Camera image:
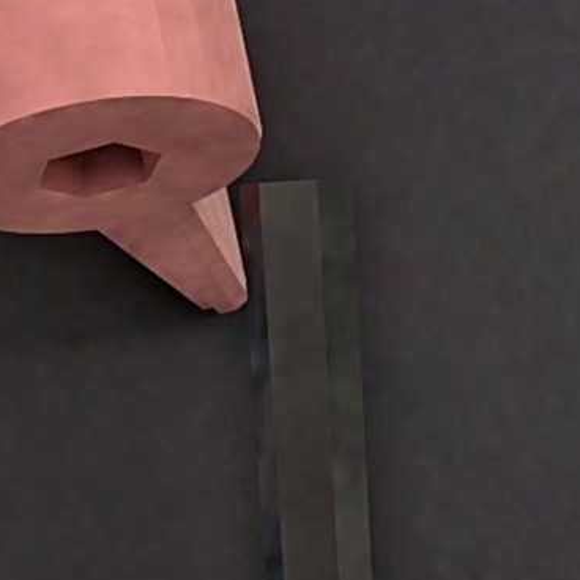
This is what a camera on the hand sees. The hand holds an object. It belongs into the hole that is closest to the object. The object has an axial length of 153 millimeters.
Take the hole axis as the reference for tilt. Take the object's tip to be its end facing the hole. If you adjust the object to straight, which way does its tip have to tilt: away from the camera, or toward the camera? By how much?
Away from the camera, 20 degrees
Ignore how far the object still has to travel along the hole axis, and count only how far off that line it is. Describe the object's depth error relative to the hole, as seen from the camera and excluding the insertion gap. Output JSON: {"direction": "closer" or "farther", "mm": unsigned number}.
{"direction": "closer", "mm": 2.0}
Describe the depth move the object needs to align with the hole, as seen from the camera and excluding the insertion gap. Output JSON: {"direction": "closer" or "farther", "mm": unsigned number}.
{"direction": "farther", "mm": 2.0}
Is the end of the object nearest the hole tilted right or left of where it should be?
right
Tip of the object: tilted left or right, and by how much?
Right by 8°
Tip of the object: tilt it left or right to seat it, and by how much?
Left by 8°
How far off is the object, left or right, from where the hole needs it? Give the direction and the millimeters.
9.4 mm right
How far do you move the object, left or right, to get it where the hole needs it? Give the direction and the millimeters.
9.4 mm left
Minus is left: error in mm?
9.4 mm
